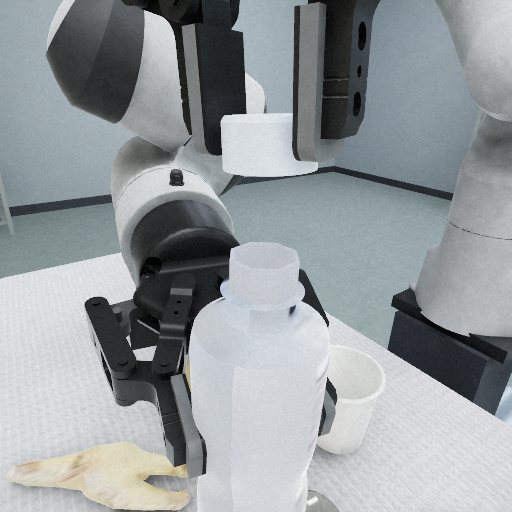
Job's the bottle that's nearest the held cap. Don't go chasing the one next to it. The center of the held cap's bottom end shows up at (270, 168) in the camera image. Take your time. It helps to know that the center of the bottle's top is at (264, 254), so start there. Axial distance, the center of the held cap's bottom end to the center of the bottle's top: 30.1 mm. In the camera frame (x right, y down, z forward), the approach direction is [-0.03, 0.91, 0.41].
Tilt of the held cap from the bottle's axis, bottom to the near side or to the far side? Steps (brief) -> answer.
If it were straight, the held cap would be seen about 79° from end-on
It's seen about 81° from end-on
Its top leans 81 - 79 = 2° to the far side, so its bottom points to the near side
Final answer: near side

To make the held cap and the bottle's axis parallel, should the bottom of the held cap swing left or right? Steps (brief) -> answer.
Bottom at (270, 168)
10 mm back along its center line: (270, 136)
If it were straight, that would be at (271, 136)
The difference has a component of 1.7 px left
At about 3.11 px/mm, that's 1.7 / 3.11 = 0.5 mm
Its top leans asin(0.5 / 10) = 3° that way, so its bottom points right
Final answer: left

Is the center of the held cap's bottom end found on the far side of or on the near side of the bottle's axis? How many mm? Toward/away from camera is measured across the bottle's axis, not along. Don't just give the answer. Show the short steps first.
Bottom at (270, 168), bottle at (264, 254)
Gap along the axis ≈ 30.1 mm
Pushed straight on, it lands at (266, 251)
Its miss has a component of 3.8 px to the far side
Scale that way ≈ 1.11 px/mm
Offset = 3.8 / 1.11 = 3.4 mm
Final answer: 3.4 mm to the far side
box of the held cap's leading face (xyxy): [223, 161, 317, 176]
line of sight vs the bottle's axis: 66 degrees
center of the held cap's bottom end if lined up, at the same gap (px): (268, 170)
